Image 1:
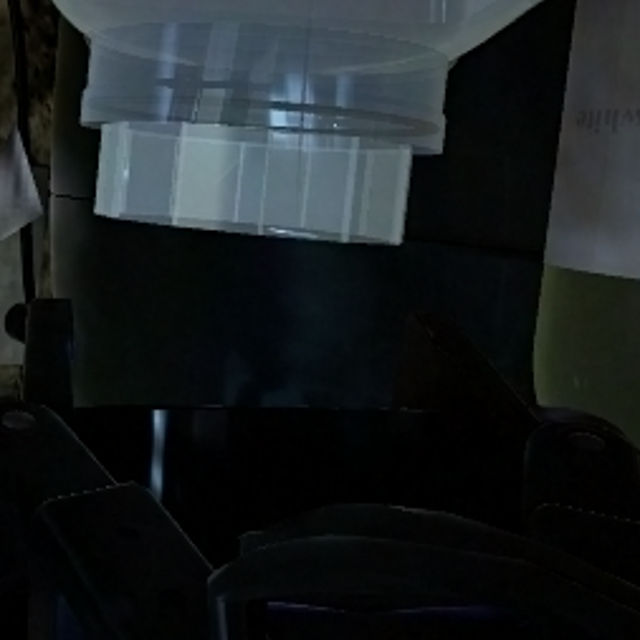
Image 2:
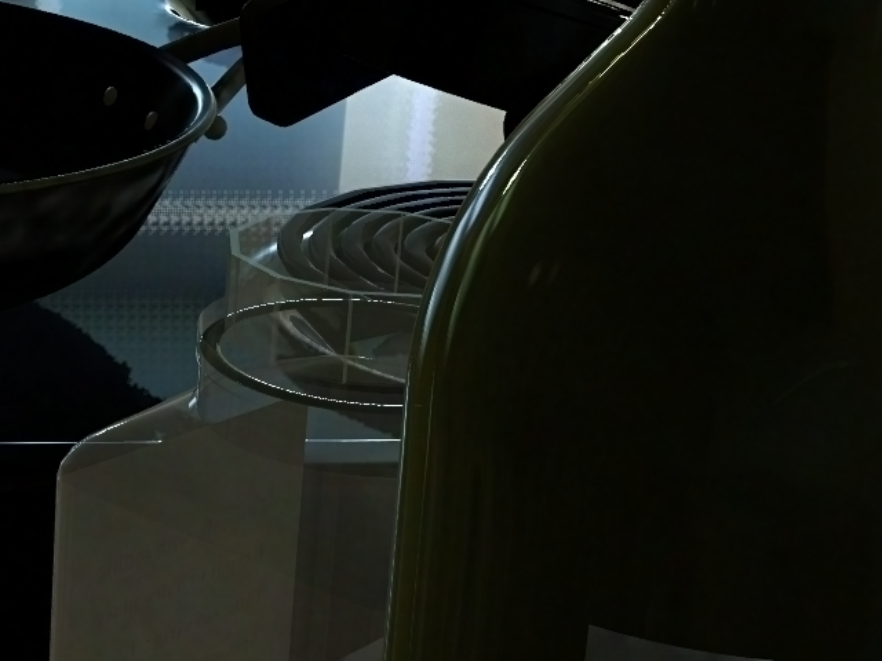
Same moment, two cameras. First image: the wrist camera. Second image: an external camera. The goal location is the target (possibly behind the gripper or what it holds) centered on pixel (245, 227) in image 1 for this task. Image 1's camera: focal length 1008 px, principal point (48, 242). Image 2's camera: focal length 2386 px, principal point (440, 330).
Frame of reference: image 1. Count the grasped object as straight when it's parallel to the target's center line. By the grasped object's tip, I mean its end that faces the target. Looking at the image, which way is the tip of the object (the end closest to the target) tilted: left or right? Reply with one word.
left
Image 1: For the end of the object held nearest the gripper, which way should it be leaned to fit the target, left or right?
left
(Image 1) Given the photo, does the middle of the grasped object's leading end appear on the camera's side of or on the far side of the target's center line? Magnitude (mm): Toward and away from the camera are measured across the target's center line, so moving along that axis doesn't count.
Camera's side, 13.6 mm
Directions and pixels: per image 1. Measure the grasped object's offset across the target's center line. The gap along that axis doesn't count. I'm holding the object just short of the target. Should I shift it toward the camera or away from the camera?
I should shift it away from the camera.
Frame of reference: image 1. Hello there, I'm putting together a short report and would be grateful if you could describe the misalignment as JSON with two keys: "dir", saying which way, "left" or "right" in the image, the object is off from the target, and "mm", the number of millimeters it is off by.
{"dir": "right", "mm": 3.8}
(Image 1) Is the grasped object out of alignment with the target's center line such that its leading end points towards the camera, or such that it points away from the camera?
Away
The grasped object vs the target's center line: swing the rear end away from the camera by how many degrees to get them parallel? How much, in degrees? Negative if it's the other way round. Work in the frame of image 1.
13.1
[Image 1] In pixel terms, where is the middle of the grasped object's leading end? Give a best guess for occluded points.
(251, 409)
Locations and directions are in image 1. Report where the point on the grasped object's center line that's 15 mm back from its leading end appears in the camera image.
(253, 513)
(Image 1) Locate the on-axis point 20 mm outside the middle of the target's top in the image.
(233, 349)
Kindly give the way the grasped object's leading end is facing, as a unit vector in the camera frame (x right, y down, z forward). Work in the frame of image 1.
[0.02, -0.98, 0.18]
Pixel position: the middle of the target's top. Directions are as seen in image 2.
(378, 250)
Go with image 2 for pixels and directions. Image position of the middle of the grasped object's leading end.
(458, 81)
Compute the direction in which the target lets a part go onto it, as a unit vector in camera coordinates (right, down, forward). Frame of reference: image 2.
[-0.09, 0.95, 0.31]
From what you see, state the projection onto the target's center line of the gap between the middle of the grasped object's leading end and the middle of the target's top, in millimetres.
26.6 mm
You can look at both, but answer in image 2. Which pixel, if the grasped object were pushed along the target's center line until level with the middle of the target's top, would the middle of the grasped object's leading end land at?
(443, 239)
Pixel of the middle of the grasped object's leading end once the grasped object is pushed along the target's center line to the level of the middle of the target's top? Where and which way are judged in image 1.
(270, 232)
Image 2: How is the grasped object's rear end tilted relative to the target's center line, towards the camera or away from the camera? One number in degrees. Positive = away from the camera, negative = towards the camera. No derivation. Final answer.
7.5
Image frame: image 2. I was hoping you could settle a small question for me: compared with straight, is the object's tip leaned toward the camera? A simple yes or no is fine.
Yes
